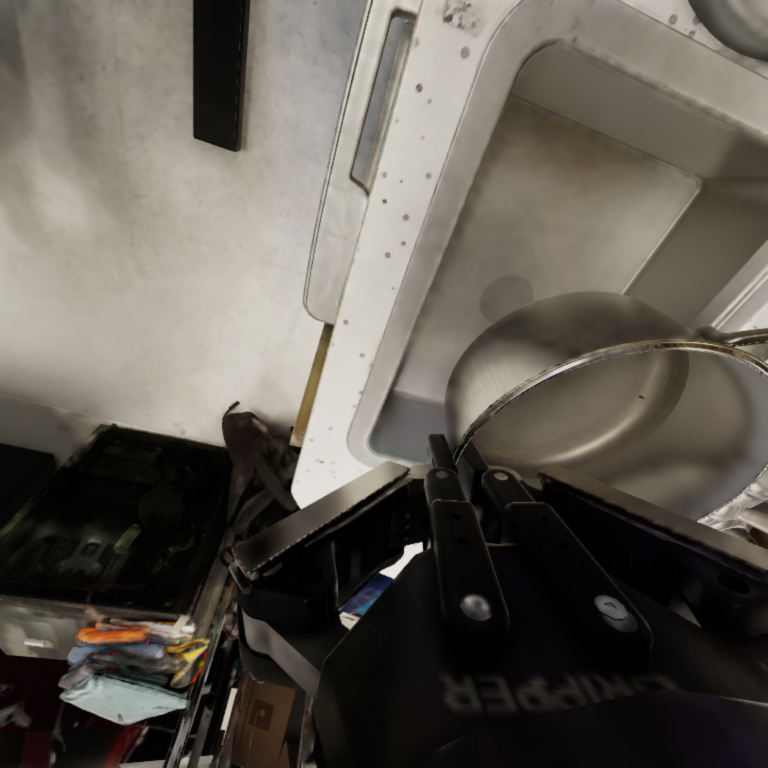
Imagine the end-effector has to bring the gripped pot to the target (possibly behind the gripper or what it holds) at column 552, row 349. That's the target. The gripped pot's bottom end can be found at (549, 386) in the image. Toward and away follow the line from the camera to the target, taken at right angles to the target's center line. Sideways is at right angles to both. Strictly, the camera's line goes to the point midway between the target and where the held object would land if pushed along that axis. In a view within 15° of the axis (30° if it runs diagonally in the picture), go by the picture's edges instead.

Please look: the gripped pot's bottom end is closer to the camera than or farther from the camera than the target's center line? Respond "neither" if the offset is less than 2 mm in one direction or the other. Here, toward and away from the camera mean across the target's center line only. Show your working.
Leading end at (549, 386), target at (552, 349)
Gap along the axis ≈ 17.7 mm
Pushed straight in, it lands at (538, 369)
Its miss has a component of 9.6 px farther from the camera
Scale that way ≈ 1.35 px/mm
Offset = 9.6 / 1.35 = 7.1 mm
=> farther
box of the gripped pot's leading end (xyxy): [454, 298, 653, 451]
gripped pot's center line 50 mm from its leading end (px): (590, 456)
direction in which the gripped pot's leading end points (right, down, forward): [0.01, -0.60, 0.80]
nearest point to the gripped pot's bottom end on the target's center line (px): (565, 366)
